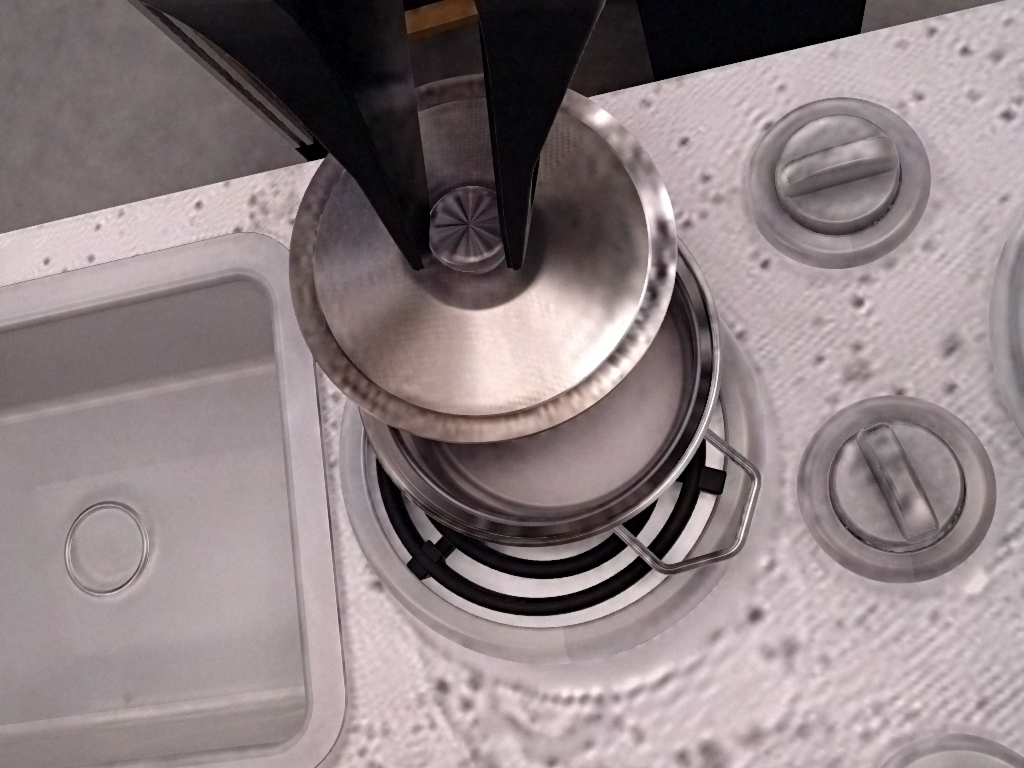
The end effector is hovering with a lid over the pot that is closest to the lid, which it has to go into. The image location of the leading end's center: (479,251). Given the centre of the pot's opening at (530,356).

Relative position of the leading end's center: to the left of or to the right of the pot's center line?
left
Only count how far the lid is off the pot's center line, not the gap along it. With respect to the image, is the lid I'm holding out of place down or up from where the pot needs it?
up
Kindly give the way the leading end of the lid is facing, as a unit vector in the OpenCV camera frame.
[0.11, 0.23, 0.97]
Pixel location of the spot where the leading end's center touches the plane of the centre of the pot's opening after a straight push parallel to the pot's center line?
(513,288)
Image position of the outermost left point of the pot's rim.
(360,364)
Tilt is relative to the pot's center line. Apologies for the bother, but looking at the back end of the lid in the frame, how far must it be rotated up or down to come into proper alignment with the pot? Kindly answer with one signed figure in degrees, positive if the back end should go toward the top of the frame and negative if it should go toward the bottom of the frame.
-4°
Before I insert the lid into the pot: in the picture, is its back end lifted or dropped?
Lifted
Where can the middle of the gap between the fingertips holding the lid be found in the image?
(471,263)
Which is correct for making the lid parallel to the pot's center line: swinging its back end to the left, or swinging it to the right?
left
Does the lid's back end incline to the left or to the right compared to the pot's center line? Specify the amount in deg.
7° right
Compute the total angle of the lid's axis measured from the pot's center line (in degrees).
8
